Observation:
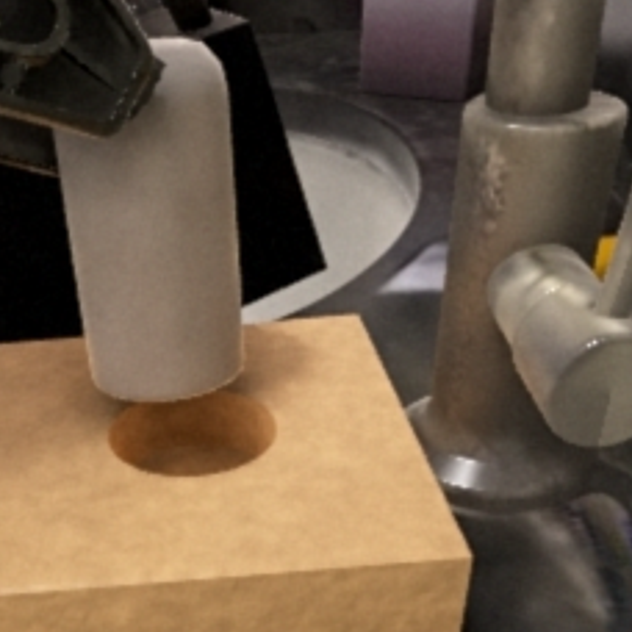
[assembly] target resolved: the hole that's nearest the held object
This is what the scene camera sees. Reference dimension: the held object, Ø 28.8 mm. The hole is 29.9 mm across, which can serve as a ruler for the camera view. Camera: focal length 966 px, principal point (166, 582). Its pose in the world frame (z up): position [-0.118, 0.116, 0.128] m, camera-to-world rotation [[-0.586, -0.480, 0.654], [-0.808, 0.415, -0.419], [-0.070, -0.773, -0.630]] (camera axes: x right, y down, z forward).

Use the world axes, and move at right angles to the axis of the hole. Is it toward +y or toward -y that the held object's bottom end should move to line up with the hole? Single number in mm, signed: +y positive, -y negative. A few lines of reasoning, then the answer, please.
Move to the right ≈ 3.6 mm, along [-0.57, -0.82, 0.00]
Move further from the camera ≈ -16.7 mm, along [0.82, -0.57, 0.00]
y: 3.6 × -0.82 + -16.7 × -0.57 = 6.6 mm
Answer: 6.6
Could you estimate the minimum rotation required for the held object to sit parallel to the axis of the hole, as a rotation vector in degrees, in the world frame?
[-2, -6, 0]
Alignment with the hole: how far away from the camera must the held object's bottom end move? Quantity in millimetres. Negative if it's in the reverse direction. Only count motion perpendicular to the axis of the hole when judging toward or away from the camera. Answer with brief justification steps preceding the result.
Leading end at (168, 374), hole at (192, 430)
Gap along the axis ≈ 2.7 mm
Pushed straight in, it lands at (169, 387)
Its miss has a component of 44.9 px further from the camera
Scale that way ≈ 2.68 px/mm
Offset = 44.9 / 2.68 = 16.8 mm
Answer: -16.8
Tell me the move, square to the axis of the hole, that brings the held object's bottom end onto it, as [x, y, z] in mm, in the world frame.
[-15.8, 6.6, 0.0]
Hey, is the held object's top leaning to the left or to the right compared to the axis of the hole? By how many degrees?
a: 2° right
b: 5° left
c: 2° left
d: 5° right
c
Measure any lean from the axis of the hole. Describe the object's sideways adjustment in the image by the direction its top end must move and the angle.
Right, 2°
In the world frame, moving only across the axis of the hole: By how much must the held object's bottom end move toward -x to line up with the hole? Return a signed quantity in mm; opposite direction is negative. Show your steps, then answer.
Move to the right ≈ 3.6 mm, along [-0.57, -0.82, 0.00]
Move further from the camera ≈ -16.7 mm, along [0.82, -0.57, 0.00]
x: 3.6 × -0.57 + -16.7 × 0.82 = -15.7 mm
Answer: 15.7
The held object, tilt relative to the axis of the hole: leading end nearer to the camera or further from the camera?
Nearer
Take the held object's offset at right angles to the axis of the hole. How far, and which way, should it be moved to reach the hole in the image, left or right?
3.6 mm right
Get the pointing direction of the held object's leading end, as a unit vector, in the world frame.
[-0.10, 0.03, -0.99]
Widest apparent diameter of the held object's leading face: 151 px
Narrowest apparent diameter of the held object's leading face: 56 px
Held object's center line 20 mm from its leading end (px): (156, 266)
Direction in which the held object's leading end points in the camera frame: [0.11, 0.83, 0.55]
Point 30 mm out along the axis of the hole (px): (182, 263)
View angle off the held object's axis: 69°
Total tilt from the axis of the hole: 6°
